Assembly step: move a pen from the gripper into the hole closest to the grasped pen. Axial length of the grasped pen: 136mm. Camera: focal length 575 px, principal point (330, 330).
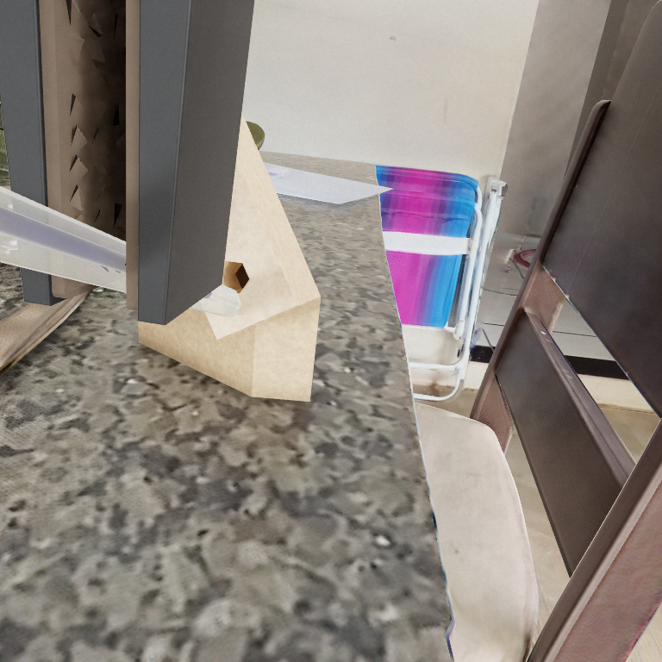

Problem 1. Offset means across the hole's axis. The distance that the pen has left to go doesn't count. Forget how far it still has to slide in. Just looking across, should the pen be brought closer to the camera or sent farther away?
closer
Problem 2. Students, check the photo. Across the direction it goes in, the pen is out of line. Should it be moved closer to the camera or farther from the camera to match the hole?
Closer
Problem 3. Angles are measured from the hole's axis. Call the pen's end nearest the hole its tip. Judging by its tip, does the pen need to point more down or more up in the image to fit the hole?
up
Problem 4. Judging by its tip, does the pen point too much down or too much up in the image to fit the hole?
down
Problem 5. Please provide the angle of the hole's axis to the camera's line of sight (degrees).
17 deg
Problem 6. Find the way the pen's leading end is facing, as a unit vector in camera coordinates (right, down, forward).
[0.08, 0.04, 1.00]
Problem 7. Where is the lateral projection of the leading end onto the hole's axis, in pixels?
(230, 277)
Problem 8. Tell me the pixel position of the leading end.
(227, 303)
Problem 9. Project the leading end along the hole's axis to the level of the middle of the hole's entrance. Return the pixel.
(229, 302)
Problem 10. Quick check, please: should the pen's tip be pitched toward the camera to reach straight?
Yes
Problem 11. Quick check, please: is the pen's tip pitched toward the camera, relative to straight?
No
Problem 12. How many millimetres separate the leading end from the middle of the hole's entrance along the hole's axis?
2.2 mm
